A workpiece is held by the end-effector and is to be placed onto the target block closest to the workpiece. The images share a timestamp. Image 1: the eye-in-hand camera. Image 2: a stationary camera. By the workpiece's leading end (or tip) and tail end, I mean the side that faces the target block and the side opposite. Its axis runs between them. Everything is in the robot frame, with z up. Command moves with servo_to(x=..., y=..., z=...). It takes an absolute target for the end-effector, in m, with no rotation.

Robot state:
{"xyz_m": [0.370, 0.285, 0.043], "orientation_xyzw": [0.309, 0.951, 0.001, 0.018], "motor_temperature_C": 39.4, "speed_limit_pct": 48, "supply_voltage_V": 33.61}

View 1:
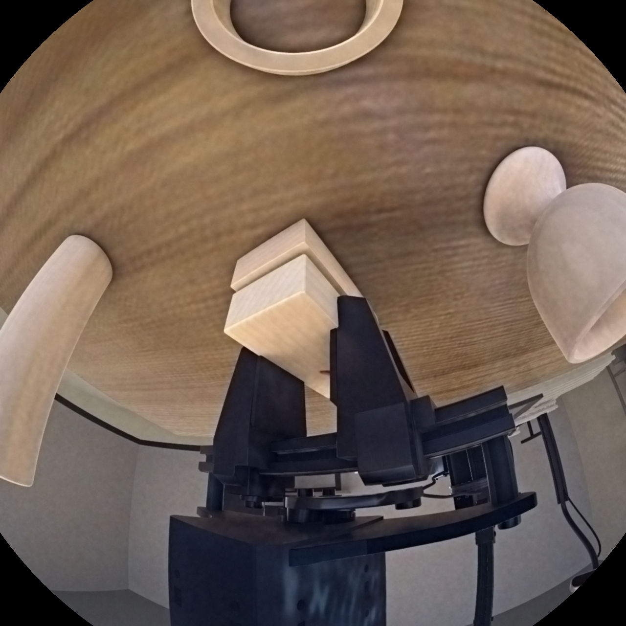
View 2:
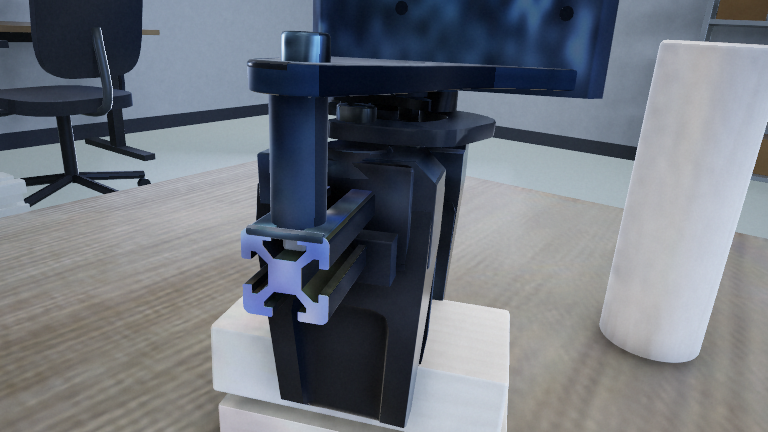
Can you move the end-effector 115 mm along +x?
servo_to(x=0.485, y=0.285, z=0.043)
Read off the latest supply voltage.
33.61 V
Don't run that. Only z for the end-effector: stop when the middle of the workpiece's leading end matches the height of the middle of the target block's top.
servo_to(x=0.370, y=0.285, z=0.041)
